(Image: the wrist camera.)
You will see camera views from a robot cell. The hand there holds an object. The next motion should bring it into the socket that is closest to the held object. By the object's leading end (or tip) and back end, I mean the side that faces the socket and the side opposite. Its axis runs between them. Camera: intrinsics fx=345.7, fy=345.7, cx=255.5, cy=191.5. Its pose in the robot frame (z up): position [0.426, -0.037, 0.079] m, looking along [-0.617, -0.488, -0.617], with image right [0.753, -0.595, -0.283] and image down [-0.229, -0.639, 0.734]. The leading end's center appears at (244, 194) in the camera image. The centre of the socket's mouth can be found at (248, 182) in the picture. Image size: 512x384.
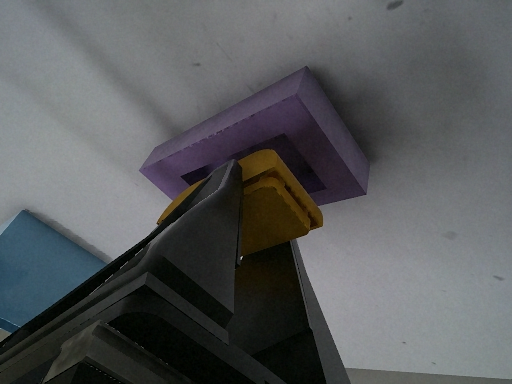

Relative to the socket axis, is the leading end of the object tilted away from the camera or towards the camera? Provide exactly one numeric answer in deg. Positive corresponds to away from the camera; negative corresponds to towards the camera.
+10

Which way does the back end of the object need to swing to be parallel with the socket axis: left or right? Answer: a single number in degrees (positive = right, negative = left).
-2

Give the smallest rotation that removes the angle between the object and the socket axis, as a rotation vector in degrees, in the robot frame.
[4, -9, 0]

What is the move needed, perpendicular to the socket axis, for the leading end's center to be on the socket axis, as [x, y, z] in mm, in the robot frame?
[-1.6, -0.4, 0.0]

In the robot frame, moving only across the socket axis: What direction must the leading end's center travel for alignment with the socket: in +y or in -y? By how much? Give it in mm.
-y, 0.4 mm

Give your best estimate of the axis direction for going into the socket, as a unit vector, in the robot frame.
[0.00, 0.00, -1.00]

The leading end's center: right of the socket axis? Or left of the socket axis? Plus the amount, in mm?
Right, 0.6 mm

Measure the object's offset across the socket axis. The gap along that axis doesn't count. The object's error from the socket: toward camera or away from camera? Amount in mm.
Toward camera, 1.5 mm.

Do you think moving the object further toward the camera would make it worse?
Yes

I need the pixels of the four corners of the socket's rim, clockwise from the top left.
(179, 176), (284, 132), (327, 188), (222, 216)

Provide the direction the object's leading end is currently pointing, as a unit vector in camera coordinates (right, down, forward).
[0.20, -0.64, 0.74]

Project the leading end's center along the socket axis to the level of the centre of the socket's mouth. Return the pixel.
(250, 180)
